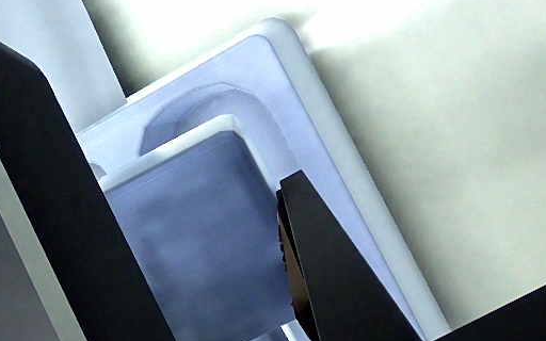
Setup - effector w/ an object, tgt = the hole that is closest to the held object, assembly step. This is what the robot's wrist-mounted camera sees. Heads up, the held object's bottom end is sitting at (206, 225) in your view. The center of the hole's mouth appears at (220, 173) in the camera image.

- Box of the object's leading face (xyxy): [90, 106, 318, 334]
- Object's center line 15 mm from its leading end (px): (204, 254)
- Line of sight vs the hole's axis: 18 degrees
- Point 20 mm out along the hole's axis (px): (202, 192)
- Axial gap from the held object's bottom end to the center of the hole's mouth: 68.1 mm
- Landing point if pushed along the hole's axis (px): (269, 150)
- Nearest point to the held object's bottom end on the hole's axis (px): (137, 257)
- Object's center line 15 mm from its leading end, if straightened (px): (183, 252)
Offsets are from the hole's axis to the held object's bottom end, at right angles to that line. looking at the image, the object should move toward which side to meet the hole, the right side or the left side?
the left side
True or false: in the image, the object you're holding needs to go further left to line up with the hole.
True
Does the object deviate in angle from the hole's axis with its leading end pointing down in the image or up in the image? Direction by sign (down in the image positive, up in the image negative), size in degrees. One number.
0
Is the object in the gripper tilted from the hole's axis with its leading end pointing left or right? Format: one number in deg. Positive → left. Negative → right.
12
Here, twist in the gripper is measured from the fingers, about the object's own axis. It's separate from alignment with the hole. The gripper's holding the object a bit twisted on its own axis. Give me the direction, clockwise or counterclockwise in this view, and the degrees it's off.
Clockwise, 2°
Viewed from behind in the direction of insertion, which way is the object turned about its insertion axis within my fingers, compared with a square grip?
Clockwise
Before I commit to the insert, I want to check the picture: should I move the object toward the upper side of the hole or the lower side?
Move it toward the lower side in the picture.
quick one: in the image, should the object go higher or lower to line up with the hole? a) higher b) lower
b
